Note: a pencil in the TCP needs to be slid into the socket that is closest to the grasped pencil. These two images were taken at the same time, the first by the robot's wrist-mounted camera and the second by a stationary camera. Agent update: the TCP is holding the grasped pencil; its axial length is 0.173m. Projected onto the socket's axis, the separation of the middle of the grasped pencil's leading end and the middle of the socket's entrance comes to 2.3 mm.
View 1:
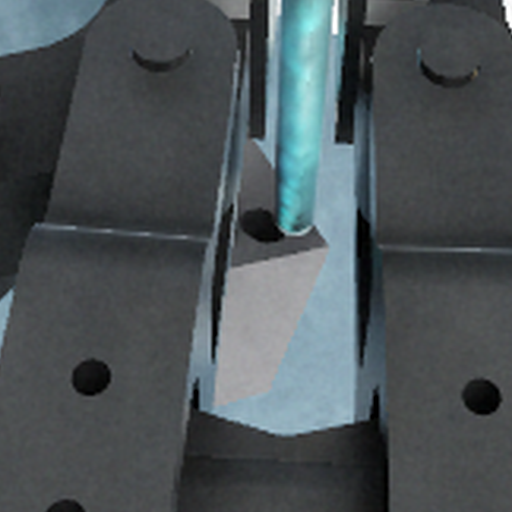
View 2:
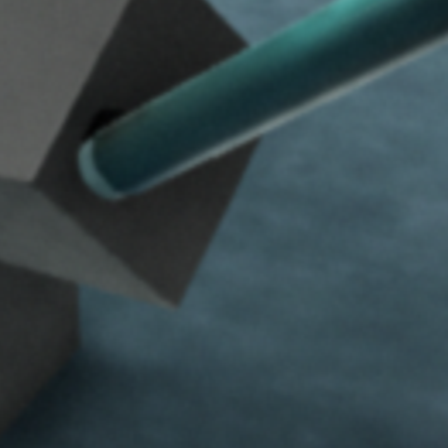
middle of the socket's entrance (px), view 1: [263, 225]
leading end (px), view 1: [294, 219]
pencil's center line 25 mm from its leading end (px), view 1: [297, 155]
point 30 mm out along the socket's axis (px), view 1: [316, 89]
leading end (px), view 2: [98, 172]
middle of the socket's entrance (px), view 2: [110, 144]
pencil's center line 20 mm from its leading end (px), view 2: [247, 94]
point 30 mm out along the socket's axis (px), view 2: [364, 183]
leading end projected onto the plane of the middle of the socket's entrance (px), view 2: [82, 169]
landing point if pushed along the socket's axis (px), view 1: [290, 229]

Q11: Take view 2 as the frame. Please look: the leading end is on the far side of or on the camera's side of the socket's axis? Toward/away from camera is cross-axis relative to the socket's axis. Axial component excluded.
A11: camera's side

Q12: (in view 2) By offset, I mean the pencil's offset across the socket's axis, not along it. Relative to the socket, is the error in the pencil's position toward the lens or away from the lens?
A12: Toward the lens

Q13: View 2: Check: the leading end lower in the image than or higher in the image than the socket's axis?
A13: lower

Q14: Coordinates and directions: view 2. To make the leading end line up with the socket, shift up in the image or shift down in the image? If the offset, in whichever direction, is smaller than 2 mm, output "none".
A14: up

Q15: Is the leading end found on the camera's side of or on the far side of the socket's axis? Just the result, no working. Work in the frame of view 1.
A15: far side

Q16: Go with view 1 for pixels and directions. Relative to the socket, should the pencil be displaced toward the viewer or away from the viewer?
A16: Toward the viewer

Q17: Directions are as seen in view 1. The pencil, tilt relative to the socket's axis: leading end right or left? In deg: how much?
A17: right, 7.4 degrees

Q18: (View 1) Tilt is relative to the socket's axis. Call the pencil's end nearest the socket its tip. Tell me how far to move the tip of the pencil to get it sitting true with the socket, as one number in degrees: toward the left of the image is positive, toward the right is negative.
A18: 7.4°
